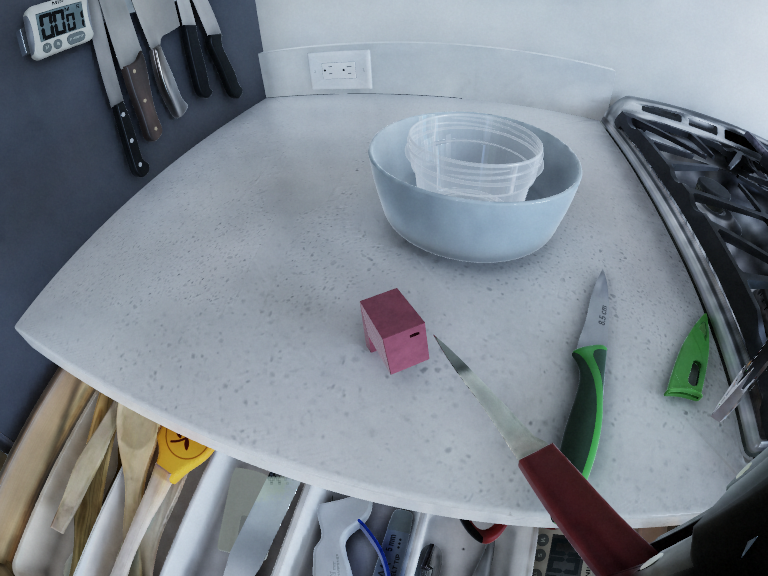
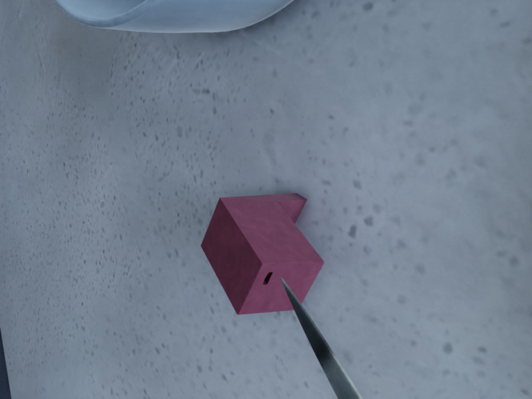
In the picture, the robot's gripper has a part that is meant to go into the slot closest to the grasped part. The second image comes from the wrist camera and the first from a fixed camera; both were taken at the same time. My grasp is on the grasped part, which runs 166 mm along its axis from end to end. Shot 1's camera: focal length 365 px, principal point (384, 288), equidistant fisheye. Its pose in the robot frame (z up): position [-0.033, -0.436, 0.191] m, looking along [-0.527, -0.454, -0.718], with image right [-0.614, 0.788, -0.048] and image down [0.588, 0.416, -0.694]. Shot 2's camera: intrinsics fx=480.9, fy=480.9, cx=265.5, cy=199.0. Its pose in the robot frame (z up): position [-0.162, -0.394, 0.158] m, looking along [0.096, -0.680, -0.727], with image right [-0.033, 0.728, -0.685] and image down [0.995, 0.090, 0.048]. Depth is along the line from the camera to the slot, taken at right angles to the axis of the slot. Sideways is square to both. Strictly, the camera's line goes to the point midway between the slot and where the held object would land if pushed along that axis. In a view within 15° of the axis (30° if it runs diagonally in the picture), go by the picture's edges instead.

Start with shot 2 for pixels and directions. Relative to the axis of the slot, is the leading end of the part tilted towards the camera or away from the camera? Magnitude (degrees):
Away, 3 degrees

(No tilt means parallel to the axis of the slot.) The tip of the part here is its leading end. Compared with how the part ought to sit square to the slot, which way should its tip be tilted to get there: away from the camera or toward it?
Toward it

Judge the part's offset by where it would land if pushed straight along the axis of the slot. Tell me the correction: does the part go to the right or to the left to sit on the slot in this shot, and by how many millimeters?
To the left, 3.7 millimeters

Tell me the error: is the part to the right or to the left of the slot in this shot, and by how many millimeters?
To the right, 3.7 millimeters

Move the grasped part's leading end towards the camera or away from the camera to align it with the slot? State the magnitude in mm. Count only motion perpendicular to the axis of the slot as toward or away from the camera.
Away, 6.2 mm

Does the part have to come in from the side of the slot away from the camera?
No

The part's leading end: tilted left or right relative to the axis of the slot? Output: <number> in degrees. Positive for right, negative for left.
4

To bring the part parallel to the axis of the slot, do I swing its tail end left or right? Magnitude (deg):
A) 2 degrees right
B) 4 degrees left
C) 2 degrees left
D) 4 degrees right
D
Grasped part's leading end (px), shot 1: (433, 334)
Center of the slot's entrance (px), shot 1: (414, 334)
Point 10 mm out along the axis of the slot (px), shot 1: (423, 346)
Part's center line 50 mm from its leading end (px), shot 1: (489, 401)
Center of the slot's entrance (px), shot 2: (267, 278)
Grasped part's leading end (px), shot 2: (281, 277)
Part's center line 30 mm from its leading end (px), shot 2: (326, 359)
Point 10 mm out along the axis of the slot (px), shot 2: (281, 301)
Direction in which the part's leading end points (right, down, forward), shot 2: [-0.36, -0.58, 0.73]
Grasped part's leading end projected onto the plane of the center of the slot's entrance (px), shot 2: (270, 262)
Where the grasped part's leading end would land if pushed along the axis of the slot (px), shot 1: (426, 326)
